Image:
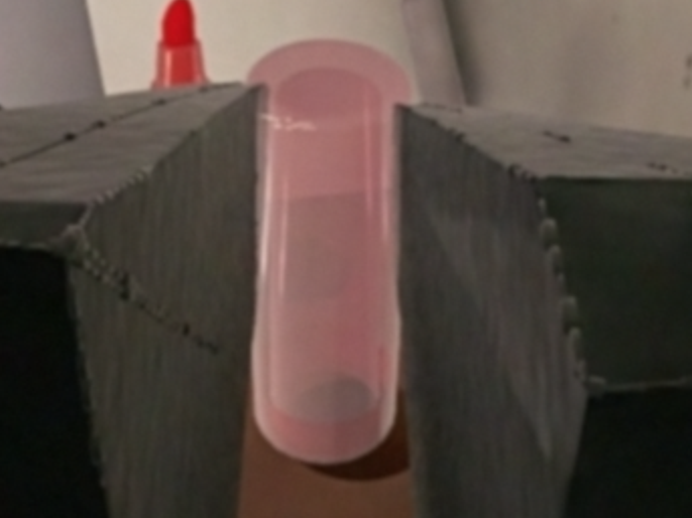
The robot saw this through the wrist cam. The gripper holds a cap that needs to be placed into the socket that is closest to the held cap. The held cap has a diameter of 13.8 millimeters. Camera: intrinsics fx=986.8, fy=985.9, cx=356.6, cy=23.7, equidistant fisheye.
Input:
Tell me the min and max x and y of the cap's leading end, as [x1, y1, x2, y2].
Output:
[255, 358, 394, 463]

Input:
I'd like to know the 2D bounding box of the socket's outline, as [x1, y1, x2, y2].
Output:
[282, 378, 433, 481]

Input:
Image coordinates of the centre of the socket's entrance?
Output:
(358, 427)

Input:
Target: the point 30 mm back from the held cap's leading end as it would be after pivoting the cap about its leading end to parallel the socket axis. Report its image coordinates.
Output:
(329, 144)

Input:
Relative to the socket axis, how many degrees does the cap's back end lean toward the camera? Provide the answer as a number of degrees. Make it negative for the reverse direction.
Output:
7

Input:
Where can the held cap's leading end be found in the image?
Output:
(324, 409)

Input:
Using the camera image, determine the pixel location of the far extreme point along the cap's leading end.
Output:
(327, 358)

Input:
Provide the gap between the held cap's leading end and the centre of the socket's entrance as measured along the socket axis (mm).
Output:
2.6 mm

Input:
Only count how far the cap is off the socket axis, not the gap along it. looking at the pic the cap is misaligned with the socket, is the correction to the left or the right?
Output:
to the right

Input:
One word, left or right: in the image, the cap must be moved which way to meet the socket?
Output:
right

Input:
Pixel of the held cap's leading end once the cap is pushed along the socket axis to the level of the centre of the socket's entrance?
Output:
(324, 427)
